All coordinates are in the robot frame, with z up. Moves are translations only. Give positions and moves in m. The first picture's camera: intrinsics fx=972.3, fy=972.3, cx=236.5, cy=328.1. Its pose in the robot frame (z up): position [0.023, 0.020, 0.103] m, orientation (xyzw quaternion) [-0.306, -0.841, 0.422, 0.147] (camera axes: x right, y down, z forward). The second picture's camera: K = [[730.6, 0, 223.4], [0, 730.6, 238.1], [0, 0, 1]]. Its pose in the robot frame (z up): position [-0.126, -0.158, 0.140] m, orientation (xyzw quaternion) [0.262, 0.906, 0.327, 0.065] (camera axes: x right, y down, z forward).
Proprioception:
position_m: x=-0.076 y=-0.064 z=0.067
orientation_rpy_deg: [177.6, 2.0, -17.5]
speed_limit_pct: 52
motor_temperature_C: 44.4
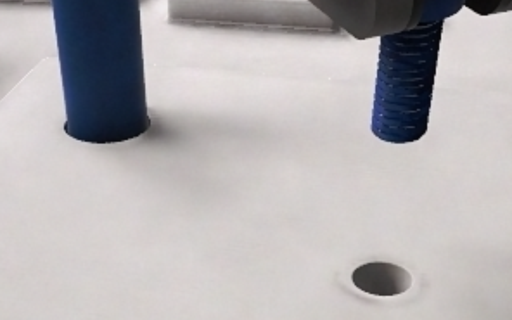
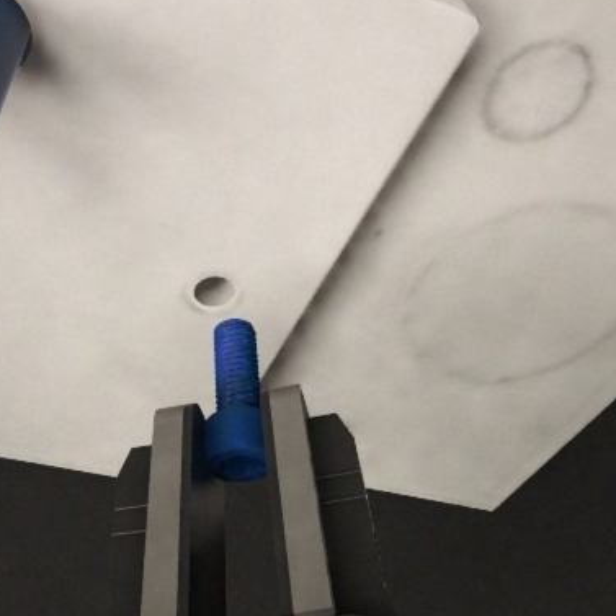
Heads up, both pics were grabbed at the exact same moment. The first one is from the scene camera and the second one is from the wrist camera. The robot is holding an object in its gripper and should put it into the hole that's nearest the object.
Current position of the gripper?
x=-0.076 y=-0.064 z=0.067
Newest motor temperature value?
44.4 C
